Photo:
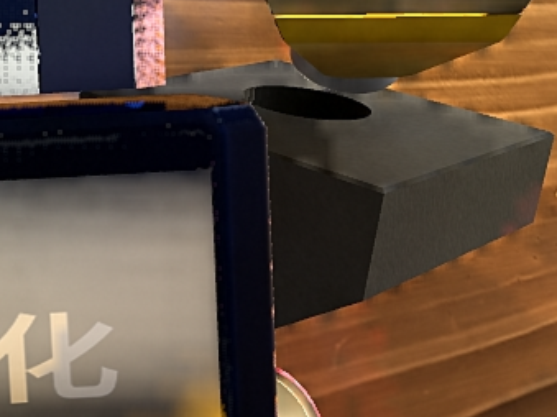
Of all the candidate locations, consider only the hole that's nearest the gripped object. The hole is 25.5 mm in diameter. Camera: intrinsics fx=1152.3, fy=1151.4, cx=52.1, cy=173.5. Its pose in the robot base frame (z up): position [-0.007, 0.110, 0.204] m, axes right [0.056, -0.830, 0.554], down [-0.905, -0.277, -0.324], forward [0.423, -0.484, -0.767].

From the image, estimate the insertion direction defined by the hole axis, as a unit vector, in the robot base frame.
[-0.73, -0.33, -0.60]
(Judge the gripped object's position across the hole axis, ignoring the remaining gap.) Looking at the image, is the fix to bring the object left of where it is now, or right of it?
The fix is to bring it left.
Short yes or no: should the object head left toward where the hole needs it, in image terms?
Yes
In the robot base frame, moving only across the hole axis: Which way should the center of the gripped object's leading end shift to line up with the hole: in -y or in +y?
+y
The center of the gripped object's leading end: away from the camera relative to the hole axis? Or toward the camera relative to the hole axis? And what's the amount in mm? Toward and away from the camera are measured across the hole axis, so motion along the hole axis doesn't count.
toward, 0.9 mm
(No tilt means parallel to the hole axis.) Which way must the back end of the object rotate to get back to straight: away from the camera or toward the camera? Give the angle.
Away from the camera, 24.8°
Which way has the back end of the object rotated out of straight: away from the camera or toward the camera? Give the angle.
Toward the camera, 24.8°
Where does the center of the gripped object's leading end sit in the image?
x=345, y=60
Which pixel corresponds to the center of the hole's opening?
x=305, y=102
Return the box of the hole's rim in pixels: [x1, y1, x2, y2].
[241, 85, 371, 120]
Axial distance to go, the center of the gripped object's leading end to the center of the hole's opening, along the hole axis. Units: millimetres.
9.5 mm
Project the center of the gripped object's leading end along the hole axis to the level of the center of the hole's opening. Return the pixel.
x=336, y=107
